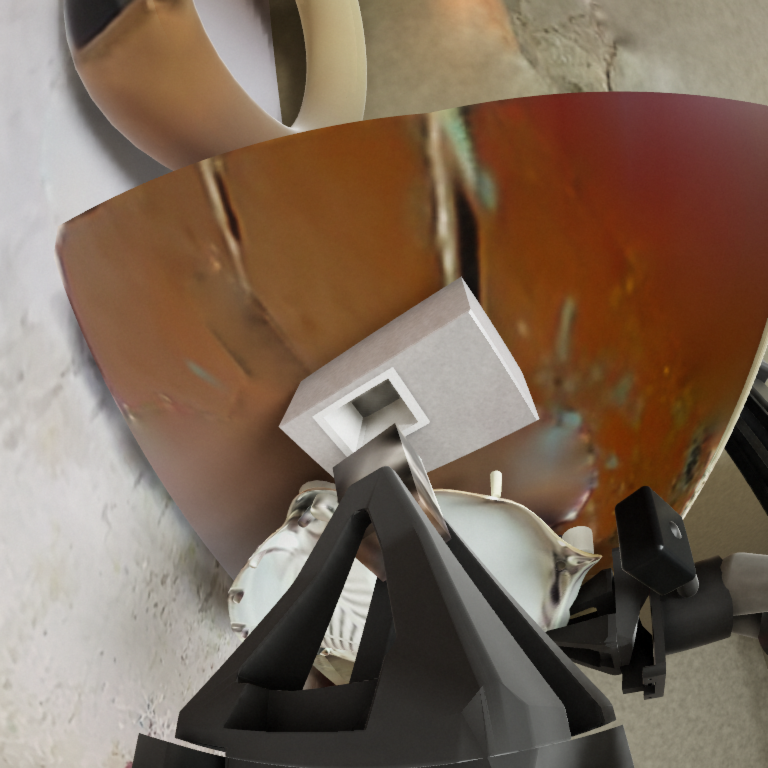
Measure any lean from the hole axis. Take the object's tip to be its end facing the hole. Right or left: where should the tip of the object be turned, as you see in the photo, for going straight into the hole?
right
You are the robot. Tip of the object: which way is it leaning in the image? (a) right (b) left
b
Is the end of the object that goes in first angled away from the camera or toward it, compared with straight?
away
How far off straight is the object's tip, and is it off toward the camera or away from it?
12°, away from the camera
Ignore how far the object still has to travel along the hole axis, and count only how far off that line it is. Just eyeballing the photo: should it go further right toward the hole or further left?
It should go further left.
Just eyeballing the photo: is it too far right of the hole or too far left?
It's too far right.
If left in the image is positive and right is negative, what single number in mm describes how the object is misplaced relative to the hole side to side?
-4.9 mm
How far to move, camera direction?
4.7 mm toward the camera.
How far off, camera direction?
4.7 mm too far from the camera.
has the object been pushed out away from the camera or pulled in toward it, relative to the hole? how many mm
pushed out away from the camera, 4.7 mm
